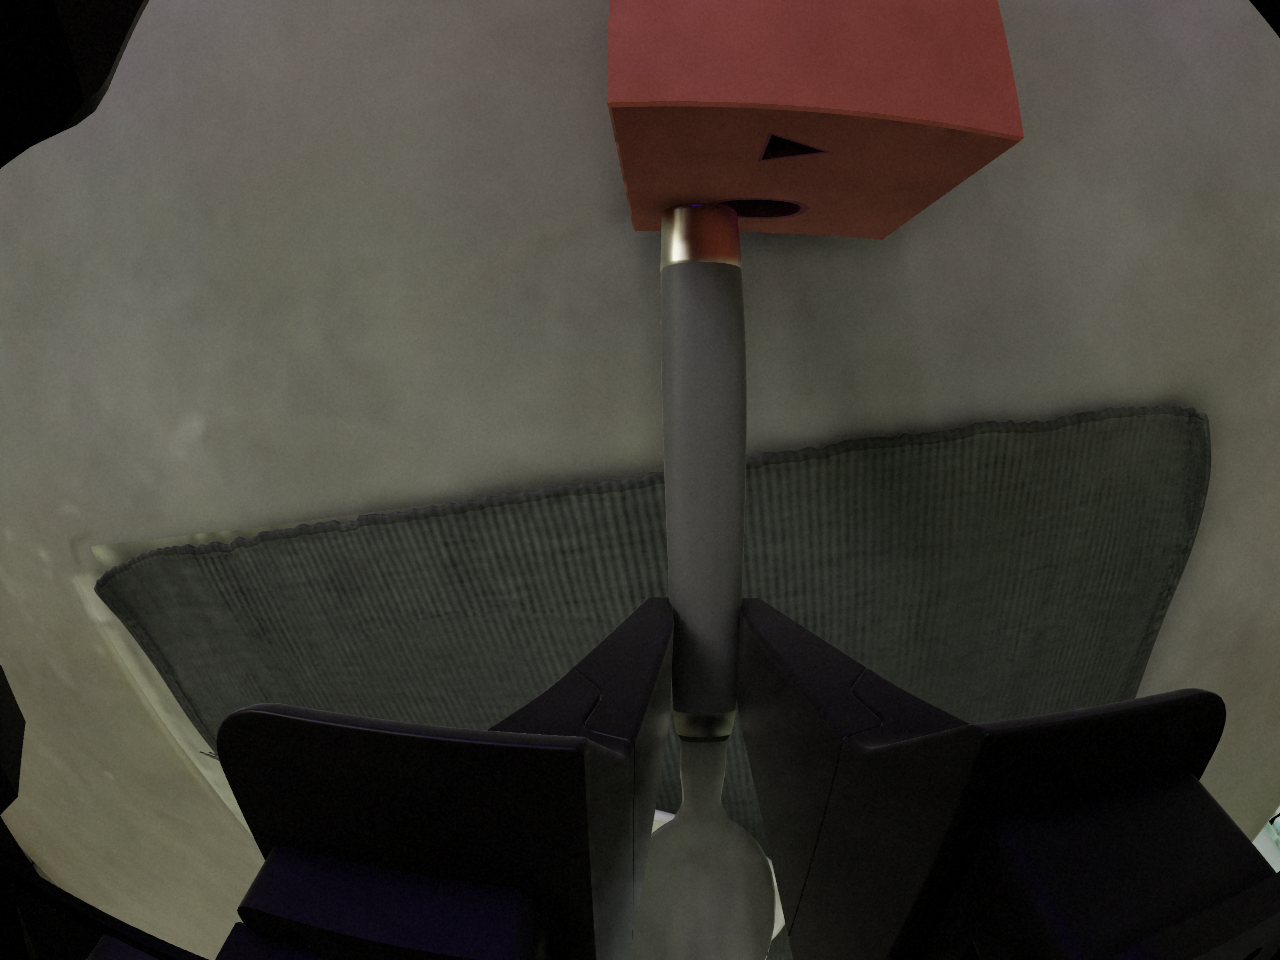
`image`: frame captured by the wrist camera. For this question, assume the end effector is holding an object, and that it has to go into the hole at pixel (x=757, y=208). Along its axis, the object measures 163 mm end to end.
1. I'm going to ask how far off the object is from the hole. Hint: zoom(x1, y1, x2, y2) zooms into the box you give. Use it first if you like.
zoom(490, 90, 860, 460)
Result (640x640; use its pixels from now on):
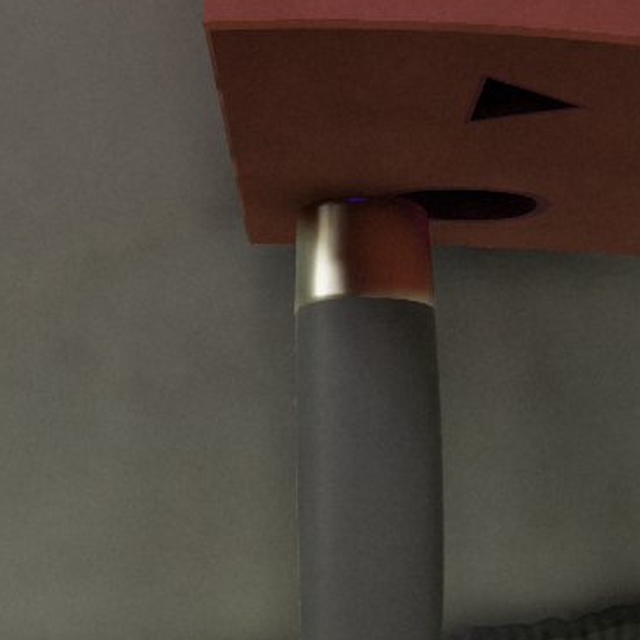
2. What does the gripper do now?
Swing the object's back end 10 degrees away from the camera, pivoting on its leading end. Move the object 11.0 mm right. Then slide it straight in.
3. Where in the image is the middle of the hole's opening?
[462, 205]
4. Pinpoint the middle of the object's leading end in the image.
[362, 211]
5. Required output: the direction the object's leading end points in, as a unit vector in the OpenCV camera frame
[0.00, -1.00, 0.06]
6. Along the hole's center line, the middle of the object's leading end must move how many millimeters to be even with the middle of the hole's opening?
0.7 mm
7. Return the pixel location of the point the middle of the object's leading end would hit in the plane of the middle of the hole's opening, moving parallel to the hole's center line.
[362, 205]
